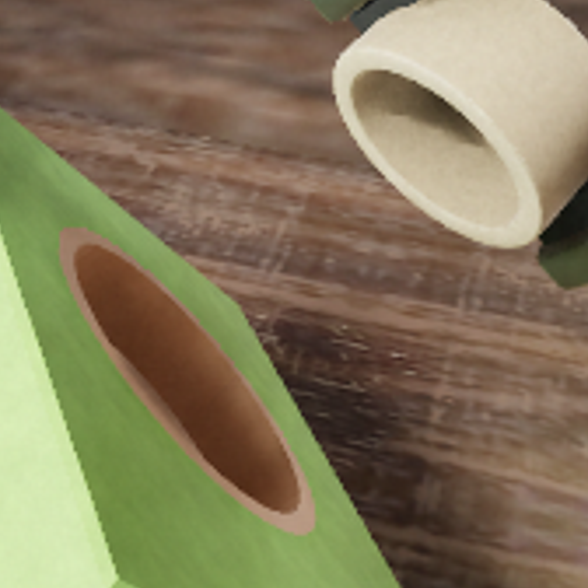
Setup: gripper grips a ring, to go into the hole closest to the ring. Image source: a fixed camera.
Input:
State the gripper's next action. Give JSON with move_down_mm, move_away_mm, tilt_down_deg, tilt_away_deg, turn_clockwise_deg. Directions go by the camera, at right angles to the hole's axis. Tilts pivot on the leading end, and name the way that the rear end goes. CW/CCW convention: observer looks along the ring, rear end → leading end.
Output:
{"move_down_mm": 0.1, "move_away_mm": -1.6, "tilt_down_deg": 4, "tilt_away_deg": -25, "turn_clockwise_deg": 0}
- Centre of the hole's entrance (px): (188, 371)
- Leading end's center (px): (430, 151)
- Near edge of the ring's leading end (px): (473, 106)
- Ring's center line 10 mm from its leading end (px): (506, 71)
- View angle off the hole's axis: 76 degrees
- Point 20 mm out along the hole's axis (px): (379, 199)
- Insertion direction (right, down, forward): [-0.74, 0.67, 0.02]
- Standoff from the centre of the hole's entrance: 2.5 cm
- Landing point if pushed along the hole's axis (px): (191, 366)
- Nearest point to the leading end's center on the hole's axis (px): (431, 152)
